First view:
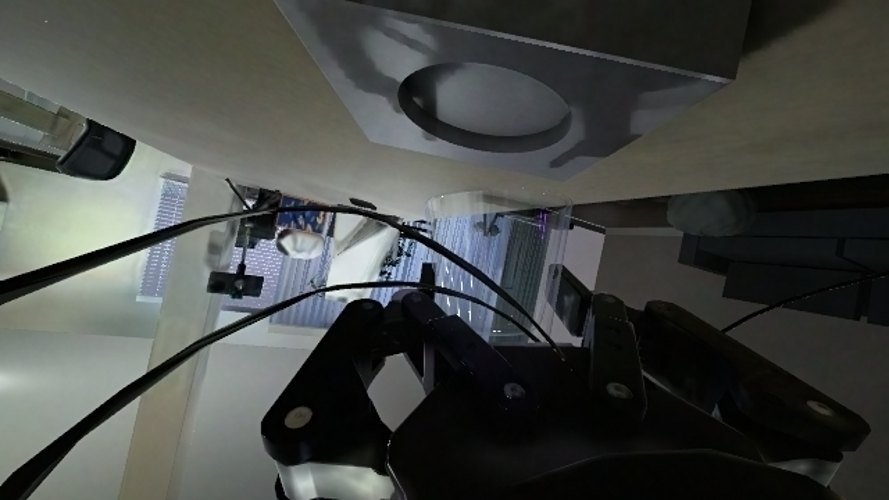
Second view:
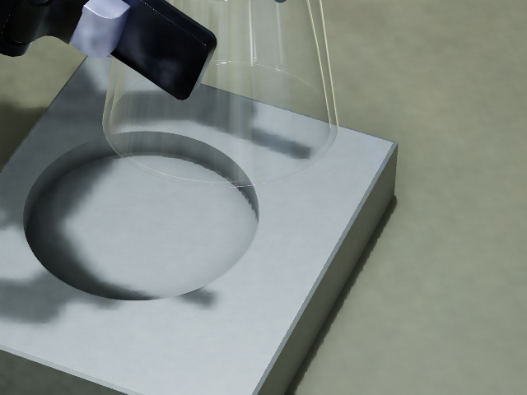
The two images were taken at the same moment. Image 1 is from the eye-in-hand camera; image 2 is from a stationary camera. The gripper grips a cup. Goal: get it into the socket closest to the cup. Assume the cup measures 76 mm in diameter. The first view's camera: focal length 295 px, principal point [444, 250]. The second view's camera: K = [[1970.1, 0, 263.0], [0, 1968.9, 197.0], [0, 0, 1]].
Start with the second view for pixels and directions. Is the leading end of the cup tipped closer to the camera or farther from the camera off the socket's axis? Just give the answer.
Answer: Closer

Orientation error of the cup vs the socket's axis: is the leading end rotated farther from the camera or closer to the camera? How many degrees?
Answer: 11 degrees closer

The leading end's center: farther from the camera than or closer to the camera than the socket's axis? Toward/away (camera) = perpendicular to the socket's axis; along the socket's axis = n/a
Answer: Farther

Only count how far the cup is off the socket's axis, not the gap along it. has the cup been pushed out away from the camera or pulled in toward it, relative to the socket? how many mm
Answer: pushed out away from the camera, 5.9 mm

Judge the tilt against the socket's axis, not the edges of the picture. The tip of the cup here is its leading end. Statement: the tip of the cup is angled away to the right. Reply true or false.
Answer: false

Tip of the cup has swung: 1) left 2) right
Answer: 1
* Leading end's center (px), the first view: [495, 206]
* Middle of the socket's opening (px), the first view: [481, 119]
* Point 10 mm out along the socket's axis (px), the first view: [477, 140]
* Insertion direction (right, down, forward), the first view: [0.21, -0.98, 0.01]
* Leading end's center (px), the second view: [220, 122]
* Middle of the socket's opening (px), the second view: [141, 212]
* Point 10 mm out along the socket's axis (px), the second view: [140, 191]
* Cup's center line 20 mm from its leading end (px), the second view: [221, 69]
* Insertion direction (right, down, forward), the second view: [-0.01, 0.70, 0.71]
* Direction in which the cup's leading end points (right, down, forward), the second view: [-0.02, 0.82, 0.57]
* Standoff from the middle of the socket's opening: 34.3 mm
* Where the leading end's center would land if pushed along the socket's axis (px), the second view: [221, 196]
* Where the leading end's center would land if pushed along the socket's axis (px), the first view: [508, 144]

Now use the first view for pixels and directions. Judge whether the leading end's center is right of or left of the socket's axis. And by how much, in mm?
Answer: 15.6 mm right

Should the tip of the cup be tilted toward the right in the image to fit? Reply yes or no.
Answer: yes

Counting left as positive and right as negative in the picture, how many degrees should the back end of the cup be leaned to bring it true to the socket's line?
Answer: 11°
